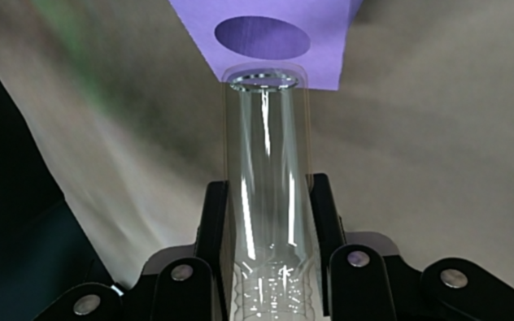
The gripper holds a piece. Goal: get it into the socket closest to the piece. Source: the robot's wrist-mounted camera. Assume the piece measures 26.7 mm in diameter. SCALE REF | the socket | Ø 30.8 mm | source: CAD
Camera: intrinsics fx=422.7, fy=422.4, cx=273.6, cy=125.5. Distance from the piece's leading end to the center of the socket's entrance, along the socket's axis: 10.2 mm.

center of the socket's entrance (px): (262, 40)
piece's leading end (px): (264, 71)
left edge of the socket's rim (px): (214, 33)
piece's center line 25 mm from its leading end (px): (267, 151)
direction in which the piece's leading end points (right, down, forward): [-0.04, -0.99, 0.13]
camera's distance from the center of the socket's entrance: 13.7 cm
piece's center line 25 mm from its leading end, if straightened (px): (254, 149)
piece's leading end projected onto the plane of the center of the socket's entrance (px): (268, 41)
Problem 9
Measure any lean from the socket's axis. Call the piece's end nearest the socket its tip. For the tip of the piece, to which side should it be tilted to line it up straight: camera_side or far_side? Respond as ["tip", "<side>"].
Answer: ["tip", "far_side"]
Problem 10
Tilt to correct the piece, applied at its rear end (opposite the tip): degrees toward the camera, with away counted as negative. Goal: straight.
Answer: 6°
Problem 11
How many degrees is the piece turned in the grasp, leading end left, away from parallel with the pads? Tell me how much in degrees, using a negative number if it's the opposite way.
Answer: -2
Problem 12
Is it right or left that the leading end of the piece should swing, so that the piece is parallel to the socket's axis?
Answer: right
